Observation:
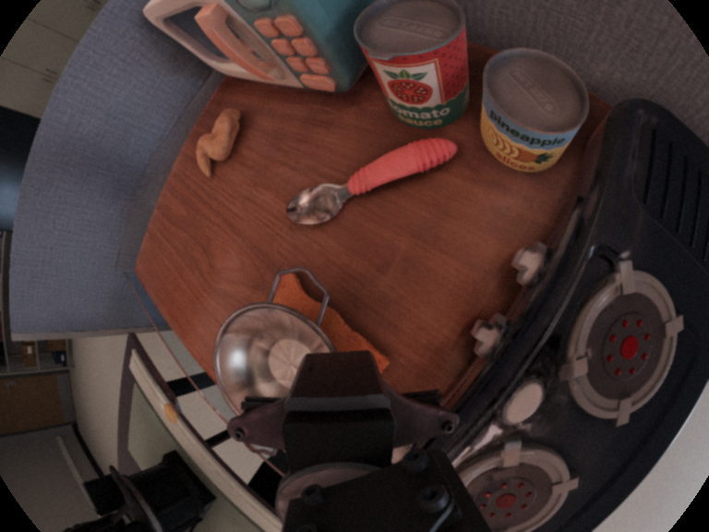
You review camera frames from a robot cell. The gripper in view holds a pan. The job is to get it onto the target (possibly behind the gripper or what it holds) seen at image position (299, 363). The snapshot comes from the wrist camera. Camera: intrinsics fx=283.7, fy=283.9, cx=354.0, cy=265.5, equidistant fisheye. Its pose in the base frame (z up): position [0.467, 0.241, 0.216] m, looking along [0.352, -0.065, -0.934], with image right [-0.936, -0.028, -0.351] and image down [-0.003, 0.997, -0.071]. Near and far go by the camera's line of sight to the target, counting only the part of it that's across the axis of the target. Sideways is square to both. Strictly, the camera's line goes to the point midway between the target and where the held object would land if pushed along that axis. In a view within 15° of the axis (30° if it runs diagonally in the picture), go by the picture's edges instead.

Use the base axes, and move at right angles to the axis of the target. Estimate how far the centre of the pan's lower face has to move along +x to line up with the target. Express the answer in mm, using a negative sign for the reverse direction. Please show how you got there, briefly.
Move toward the bottom of the picture ≈ 1.5 mm, along [-0.48, 0.88, 0.00]
Move to the far side ≈ -0.4 mm, along [0.88, 0.48, 0.00]
x: 1.5 × -0.48 + -0.4 × 0.88 = -1.1 mm
Final answer: -1.1
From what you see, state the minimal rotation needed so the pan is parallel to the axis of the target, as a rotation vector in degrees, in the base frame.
[4, 8, 0]
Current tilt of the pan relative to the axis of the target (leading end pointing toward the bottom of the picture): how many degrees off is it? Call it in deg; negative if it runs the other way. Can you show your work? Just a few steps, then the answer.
Leading end at [291, 364]
30 mm back along its center line: [272, 378]
If it were straight, that would be at [267, 374]
The difference has a component of 5.6 px toward the bottom of the picture
At about 1.54 px/mm, that's 5.6 / 1.54 = 3.6 mm
Its tail end leans asin(3.6 / 30) = 7° that way, so its leading end points toward the top of the picture
Final answer: -7
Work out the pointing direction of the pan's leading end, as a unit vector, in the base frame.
[0.13, -0.07, -0.99]
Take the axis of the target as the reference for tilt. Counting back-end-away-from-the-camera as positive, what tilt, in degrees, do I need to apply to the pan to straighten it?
5 degrees
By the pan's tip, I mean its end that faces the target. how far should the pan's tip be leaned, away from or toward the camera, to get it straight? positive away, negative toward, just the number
-5°
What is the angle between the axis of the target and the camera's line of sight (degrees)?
35 degrees
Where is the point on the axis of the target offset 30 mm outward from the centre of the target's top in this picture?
[276, 373]
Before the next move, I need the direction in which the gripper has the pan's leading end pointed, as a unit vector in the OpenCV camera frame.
[0.23, 0.00, 0.97]
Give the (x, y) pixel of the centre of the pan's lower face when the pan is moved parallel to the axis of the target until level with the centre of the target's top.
[298, 361]
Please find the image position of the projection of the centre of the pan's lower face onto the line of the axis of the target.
[293, 366]
